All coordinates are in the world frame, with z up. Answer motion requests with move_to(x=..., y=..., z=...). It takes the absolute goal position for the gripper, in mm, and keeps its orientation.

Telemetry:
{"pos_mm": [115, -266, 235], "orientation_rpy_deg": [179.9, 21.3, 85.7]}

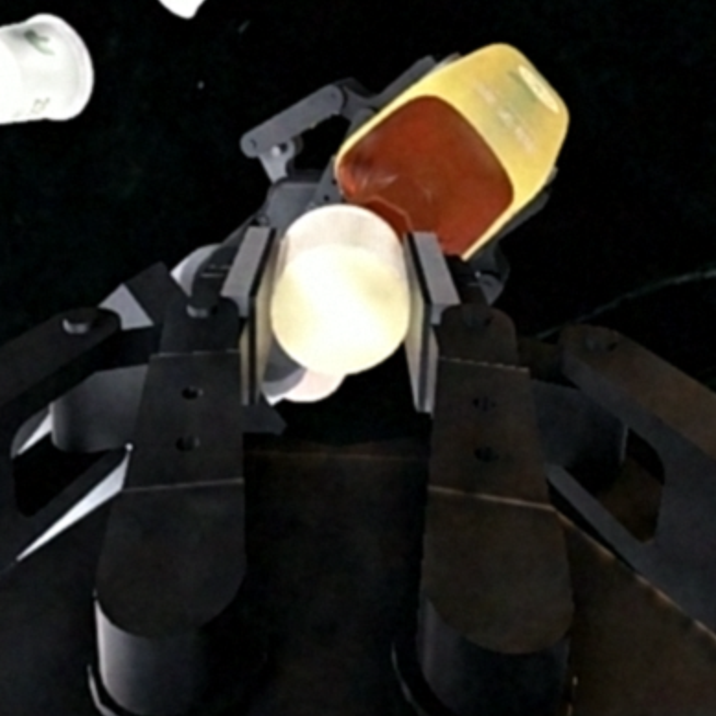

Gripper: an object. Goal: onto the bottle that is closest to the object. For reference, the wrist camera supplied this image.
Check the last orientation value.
[179.9, 21.3, 85.7]
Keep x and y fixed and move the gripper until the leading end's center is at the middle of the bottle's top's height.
move_to(x=115, y=-266, z=216)
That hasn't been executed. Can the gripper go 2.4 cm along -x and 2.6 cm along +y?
move_to(x=91, y=-240, z=235)
